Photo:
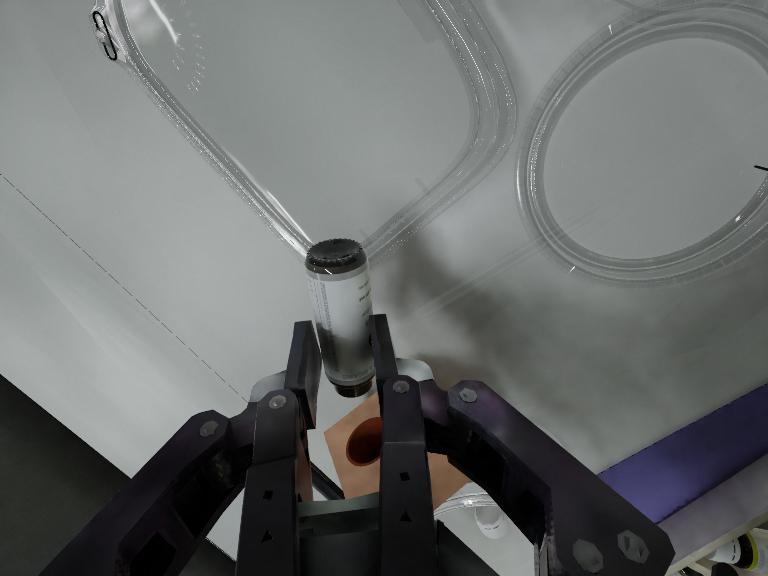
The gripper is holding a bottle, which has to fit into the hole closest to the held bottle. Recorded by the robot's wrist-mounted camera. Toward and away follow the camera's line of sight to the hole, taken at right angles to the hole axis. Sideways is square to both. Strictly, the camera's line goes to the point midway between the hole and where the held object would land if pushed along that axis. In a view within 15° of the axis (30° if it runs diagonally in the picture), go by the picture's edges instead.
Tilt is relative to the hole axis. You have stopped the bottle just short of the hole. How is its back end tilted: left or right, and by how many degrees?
Right, 21°

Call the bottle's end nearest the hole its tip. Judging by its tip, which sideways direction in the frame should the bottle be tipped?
Right

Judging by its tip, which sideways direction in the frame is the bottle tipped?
Left

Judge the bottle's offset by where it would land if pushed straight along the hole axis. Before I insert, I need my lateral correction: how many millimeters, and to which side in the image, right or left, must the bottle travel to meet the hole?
12 mm, left

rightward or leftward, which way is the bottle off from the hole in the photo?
rightward

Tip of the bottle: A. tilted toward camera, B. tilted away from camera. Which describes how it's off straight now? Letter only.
B

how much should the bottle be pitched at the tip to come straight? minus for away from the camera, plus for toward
+14°
